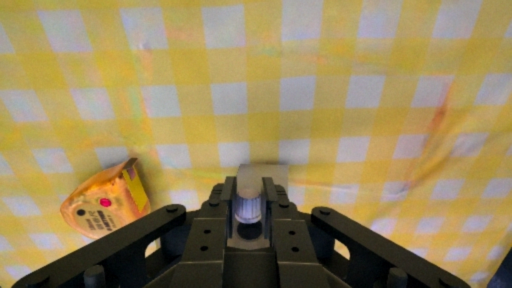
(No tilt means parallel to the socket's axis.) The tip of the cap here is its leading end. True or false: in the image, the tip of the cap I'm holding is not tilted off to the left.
False
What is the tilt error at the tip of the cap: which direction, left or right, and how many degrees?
Left, 6°
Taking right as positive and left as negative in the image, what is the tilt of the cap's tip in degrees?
-6°
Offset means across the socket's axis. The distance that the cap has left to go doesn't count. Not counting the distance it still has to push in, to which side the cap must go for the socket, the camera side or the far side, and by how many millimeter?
To the camera side, 2.7 mm.
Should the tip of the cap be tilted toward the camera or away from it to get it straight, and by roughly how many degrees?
Away from the camera, 13°
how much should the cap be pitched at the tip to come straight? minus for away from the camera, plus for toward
-13°
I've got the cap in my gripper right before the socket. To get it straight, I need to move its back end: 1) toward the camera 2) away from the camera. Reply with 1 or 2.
1
